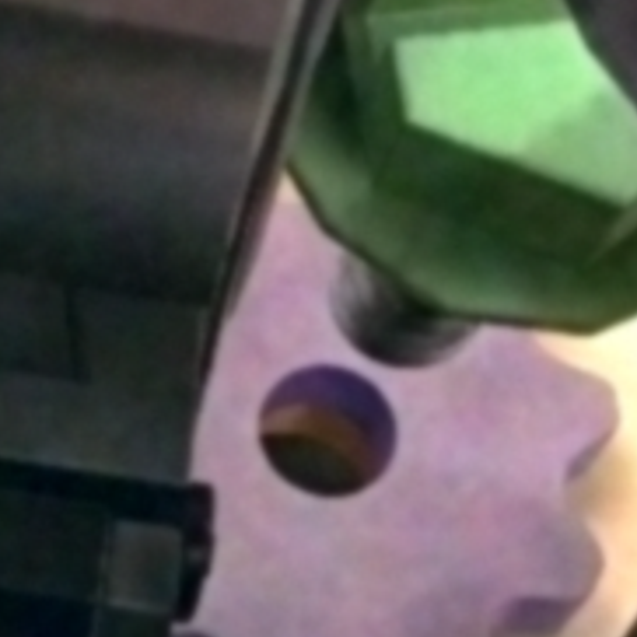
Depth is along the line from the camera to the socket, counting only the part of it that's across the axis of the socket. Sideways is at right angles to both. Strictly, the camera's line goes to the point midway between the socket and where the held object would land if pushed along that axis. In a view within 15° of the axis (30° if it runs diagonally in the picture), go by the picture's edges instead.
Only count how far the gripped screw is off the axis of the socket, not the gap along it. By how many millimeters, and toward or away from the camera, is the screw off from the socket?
4.2 mm toward the camera.
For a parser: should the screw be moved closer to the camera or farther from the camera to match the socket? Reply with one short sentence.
It should be moved farther from the camera.
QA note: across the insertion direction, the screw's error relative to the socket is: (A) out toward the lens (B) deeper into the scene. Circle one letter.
A
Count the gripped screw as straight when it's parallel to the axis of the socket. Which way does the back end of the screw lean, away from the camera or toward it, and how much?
Toward the camera, 6 degrees.
